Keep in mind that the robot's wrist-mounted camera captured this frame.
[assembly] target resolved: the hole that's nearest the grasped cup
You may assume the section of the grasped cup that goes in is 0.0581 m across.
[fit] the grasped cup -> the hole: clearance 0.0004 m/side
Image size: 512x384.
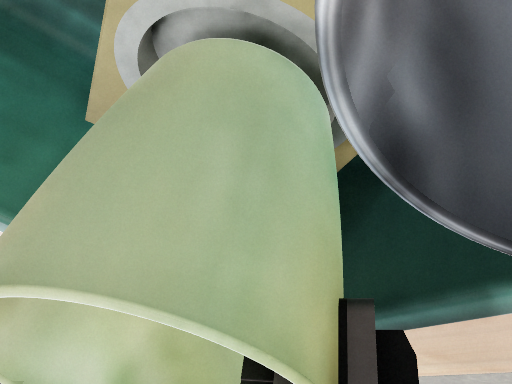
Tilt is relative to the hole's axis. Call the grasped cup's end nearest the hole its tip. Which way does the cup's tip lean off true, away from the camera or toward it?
Away
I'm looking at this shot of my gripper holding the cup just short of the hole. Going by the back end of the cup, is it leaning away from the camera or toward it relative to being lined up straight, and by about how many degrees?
Toward the camera, 8°
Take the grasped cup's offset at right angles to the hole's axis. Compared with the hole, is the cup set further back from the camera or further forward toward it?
Further back
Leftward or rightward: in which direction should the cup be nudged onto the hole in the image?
Leftward
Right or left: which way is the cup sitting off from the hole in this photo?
right
